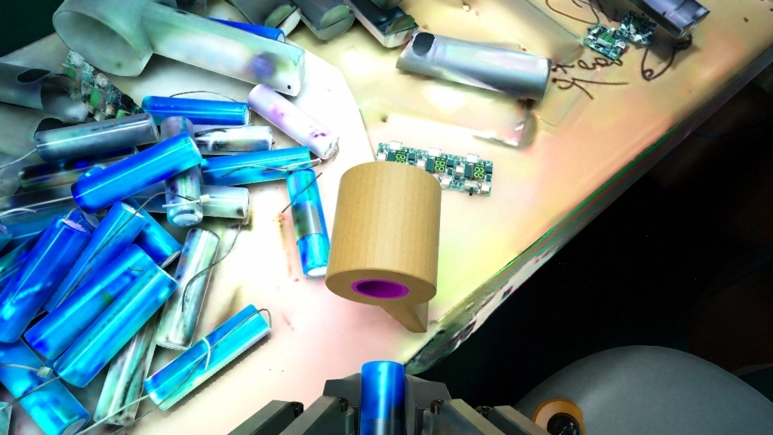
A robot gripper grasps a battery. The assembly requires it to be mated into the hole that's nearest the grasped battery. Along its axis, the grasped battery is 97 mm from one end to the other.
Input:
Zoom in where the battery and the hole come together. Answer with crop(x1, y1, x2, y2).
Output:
crop(270, 205, 500, 435)
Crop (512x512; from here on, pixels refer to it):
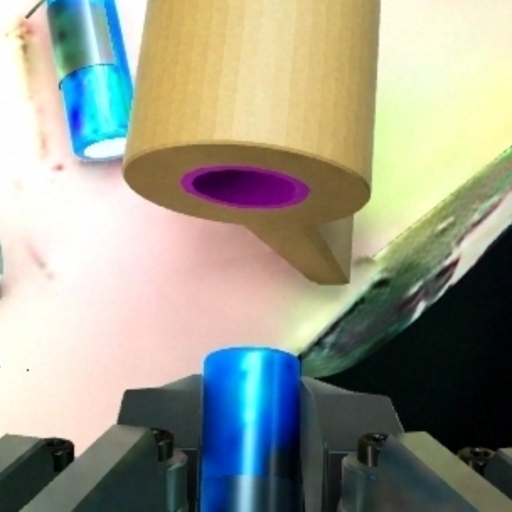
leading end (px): [251, 357]
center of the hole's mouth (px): [245, 188]
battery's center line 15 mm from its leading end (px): [249, 442]
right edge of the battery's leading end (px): [300, 359]
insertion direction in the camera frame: [0.09, -0.89, 0.45]
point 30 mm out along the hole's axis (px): [230, 342]
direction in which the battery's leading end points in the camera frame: [0.02, -0.87, 0.50]
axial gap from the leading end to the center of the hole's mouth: 32 mm
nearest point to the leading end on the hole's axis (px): [229, 355]
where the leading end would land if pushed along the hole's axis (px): [267, 191]
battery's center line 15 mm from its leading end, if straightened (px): [244, 442]
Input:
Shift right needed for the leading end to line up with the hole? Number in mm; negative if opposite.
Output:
-4
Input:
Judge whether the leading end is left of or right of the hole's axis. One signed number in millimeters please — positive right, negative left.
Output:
4
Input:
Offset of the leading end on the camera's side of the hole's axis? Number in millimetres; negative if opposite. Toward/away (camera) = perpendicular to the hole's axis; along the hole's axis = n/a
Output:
0
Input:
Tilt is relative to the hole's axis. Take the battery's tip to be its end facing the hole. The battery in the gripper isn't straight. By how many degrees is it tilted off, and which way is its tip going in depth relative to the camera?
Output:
3°, tip away from the camera
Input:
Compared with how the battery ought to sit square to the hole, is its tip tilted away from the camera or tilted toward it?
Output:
Away from the camera
